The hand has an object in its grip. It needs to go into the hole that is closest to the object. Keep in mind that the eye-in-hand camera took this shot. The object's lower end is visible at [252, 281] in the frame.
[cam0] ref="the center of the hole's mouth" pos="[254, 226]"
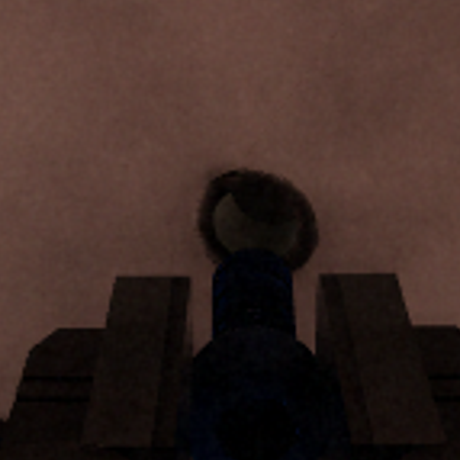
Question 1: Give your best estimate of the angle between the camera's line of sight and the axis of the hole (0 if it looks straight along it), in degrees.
27

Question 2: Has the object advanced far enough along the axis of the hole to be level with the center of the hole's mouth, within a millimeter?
No

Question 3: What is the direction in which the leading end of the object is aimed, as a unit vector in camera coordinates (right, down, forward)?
[0.06, -0.48, 0.88]

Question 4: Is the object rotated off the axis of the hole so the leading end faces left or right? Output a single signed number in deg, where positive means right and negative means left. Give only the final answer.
-10

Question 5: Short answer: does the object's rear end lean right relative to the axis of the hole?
Yes

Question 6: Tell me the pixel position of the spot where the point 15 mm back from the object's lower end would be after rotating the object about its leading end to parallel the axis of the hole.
[224, 353]

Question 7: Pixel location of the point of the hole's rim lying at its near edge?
[269, 189]

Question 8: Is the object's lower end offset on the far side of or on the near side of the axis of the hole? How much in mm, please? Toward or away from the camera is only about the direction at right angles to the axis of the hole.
3.8 mm to the far side

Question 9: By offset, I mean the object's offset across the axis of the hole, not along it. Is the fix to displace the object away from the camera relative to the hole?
No

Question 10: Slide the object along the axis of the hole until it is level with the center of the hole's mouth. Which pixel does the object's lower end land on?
[259, 262]

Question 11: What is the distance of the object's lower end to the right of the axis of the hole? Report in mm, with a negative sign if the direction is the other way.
1.7

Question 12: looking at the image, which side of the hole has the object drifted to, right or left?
right

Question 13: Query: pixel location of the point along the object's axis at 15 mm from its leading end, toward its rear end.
[254, 356]
